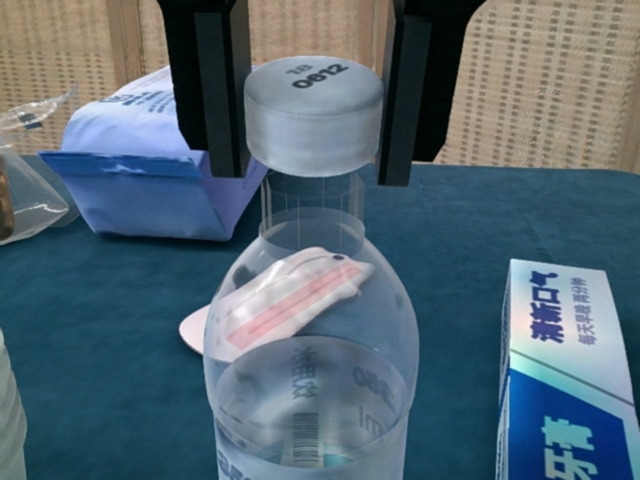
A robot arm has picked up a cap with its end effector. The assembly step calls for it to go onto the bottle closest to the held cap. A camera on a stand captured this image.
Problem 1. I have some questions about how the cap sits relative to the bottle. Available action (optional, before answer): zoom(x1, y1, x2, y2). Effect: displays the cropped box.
zoom(220, 30, 450, 260)
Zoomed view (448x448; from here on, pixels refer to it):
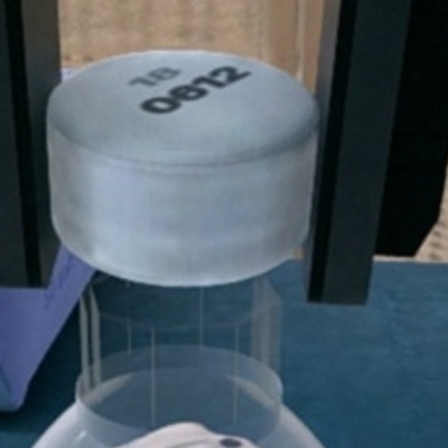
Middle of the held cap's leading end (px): (181, 224)
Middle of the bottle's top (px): (178, 293)
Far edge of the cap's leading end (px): (182, 167)
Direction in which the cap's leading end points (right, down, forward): [-0.03, 0.79, 0.61]
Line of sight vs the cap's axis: 61 deg
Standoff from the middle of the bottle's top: 8.6 mm
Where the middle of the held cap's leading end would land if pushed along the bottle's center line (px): (181, 292)

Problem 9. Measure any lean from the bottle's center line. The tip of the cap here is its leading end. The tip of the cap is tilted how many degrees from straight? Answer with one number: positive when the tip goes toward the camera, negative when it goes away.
-11°

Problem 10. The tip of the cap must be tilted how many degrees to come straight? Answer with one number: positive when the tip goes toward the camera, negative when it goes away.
+11°

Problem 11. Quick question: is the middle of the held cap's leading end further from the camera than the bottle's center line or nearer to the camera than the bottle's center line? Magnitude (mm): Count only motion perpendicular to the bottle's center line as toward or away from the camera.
Further, 0.3 mm
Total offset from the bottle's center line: 0.4 mm
